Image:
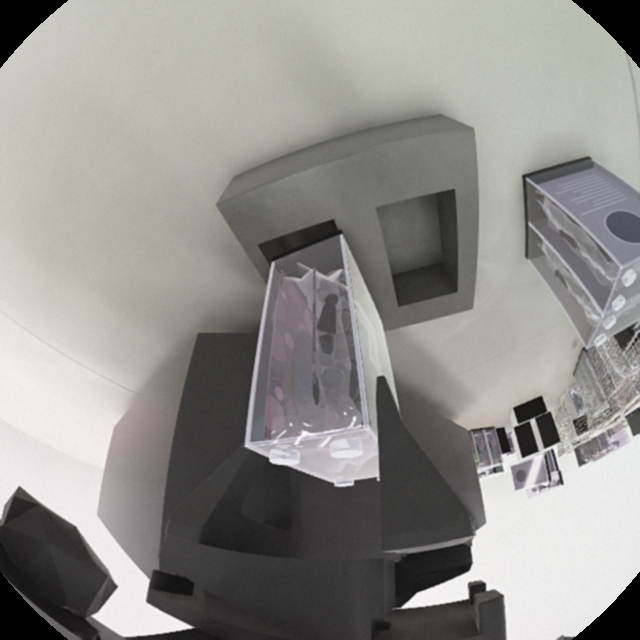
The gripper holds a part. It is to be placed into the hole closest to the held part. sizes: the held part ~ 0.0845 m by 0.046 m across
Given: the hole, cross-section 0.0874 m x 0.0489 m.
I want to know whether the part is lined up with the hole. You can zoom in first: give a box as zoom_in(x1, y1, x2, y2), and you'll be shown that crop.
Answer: zoom_in(140, 160, 530, 550)
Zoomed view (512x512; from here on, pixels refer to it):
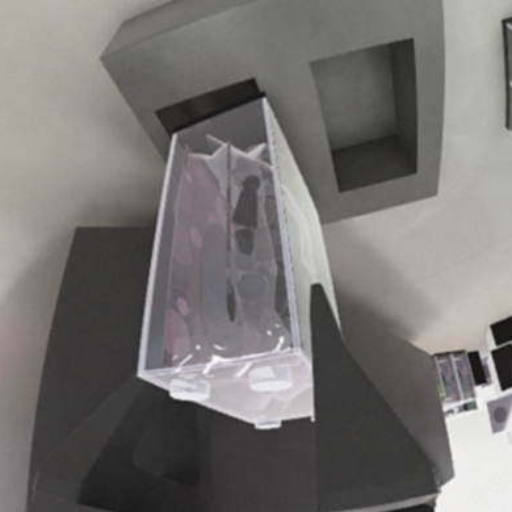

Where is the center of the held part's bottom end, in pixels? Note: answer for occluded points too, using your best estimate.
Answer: (253, 172)

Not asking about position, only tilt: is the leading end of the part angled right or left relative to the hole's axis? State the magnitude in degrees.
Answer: 0°

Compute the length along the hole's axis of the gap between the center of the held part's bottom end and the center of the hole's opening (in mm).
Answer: 3

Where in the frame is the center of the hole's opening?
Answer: (235, 161)

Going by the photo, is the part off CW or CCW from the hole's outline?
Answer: It's off 5° CCW.

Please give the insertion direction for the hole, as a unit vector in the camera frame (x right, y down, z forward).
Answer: [-0.03, -0.76, 0.65]

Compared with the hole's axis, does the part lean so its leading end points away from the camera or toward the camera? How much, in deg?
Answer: 2° away

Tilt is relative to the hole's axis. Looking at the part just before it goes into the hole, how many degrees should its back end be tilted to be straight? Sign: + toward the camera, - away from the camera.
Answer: -2°

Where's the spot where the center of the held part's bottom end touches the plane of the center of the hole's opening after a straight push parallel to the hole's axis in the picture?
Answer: (253, 168)

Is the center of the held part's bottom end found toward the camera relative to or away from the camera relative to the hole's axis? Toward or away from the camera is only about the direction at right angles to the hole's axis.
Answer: away

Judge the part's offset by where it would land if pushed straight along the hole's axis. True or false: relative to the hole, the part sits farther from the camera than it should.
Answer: True

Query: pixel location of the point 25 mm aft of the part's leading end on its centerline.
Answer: (256, 206)

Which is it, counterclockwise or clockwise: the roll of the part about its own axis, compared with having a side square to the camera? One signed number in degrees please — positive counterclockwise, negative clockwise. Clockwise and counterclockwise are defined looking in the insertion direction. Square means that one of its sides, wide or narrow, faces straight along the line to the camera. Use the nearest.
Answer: 19

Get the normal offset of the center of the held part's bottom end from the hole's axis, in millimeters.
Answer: 11
